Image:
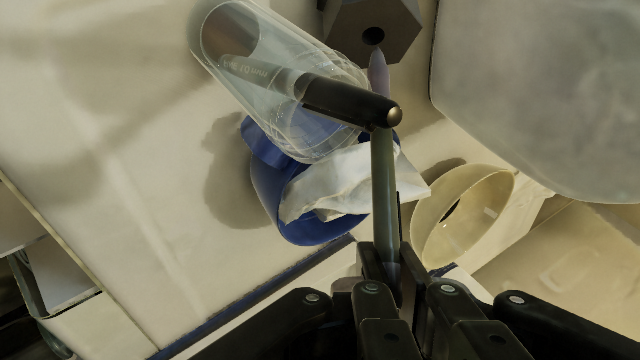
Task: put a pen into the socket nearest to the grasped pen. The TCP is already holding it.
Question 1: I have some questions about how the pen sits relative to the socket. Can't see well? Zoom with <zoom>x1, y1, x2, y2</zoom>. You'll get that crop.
<zoom>280, 0, 430, 150</zoom>
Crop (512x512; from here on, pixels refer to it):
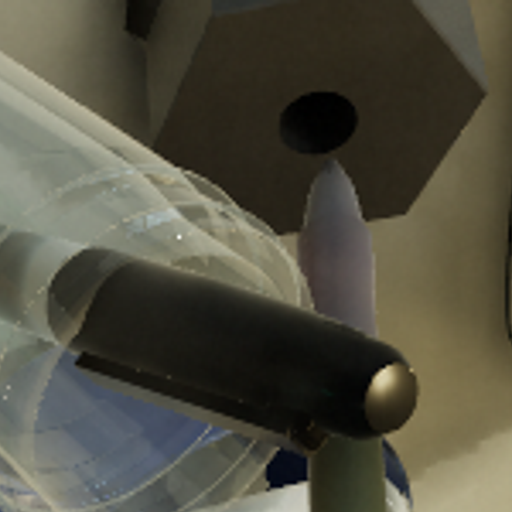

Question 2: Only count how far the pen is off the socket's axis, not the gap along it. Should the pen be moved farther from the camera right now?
Yes

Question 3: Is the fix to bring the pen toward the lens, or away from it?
Away from the lens, 6.8 mm.

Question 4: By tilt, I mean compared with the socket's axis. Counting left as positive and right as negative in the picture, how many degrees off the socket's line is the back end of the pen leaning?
4°

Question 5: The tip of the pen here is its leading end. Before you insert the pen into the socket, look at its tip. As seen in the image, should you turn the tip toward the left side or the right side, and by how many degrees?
The left side, 4 degrees

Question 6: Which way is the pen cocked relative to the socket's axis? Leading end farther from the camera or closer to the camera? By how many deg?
0 deg
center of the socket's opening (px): (317, 123)
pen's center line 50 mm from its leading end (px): (344, 434)
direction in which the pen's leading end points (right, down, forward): [0.03, -0.88, 0.48]
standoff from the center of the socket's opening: 17.1 mm
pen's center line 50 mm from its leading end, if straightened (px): (367, 429)
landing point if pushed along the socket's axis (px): (319, 88)
